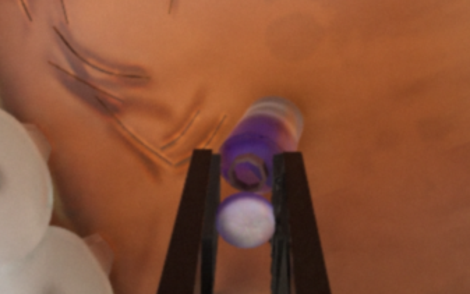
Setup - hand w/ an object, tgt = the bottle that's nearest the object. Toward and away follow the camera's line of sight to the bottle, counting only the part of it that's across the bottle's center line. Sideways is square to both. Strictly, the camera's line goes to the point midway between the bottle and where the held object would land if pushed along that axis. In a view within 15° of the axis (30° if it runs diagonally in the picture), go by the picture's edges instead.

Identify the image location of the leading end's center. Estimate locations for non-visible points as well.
(246, 213)
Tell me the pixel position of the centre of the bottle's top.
(246, 175)
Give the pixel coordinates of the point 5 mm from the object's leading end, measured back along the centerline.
(245, 222)
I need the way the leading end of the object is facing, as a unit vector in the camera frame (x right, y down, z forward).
[-0.02, -0.25, 0.97]
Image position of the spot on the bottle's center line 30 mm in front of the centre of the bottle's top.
(223, 223)
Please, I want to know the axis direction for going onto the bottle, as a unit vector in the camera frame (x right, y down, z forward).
[0.19, -0.26, 0.95]
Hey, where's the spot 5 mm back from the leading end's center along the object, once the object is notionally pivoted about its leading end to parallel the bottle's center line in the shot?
(242, 222)
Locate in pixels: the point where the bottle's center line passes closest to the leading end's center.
(233, 203)
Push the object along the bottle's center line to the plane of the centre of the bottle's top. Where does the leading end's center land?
(258, 185)
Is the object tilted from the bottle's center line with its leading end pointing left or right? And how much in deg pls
Left, 11°
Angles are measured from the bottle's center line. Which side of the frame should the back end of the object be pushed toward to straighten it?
Left
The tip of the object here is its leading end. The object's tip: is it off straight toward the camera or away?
Away, by 6°.
